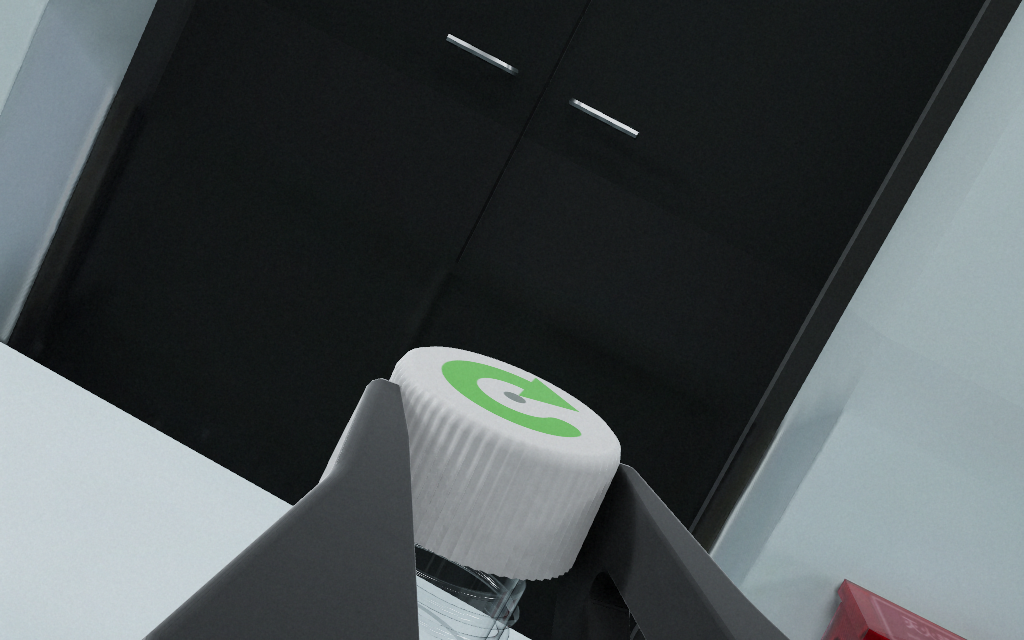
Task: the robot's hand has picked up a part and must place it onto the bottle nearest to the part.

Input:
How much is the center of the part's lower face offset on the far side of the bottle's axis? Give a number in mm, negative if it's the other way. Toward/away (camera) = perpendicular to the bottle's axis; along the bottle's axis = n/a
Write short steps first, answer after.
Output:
Lower end at (463, 511), bottle at (436, 537)
Gap along the axis ≈ 5.1 mm
Pushed straight on, it lands at (446, 544)
Its miss has a component of 1.3 px towards the camera
Scale that way ≈ 2.68 px/mm
Offset = 1.3 / 2.68 = 0.5 mm
=> -0.5

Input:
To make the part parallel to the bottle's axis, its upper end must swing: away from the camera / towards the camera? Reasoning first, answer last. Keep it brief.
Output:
If it were straight, the part would be seen about 71° from end-on
It's seen about 68° from end-on
Its upper end leans 71 - 68 = 3° towards the camera, so its lower end points away from the camera
=> Away

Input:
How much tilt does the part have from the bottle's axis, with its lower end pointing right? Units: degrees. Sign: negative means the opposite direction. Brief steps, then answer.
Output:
Lower end at (463, 511)
10 mm back along its center line: (493, 444)
If it were straight, that would be at (498, 445)
The difference has a component of 4.7 px left
At about 7.75 px/mm, that's 4.7 / 7.75 = 0.6 mm
Its upper end leans asin(0.6 / 10) = 3° that way, so its lower end points right
=> 3

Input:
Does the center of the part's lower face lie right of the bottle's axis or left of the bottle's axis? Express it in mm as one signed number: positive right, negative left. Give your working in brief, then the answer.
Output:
Lower end at (463, 511), bottle at (436, 537)
Gap along the axis ≈ 5.1 mm
Pushed straight on, it lands at (446, 544)
Its miss has a component of 12.4 px right
Scale that way ≈ 7.6 px/mm
Offset = 12.4 / 7.6 = 1.6 mm
=> 1.6
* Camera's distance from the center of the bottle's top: 16.5 cm
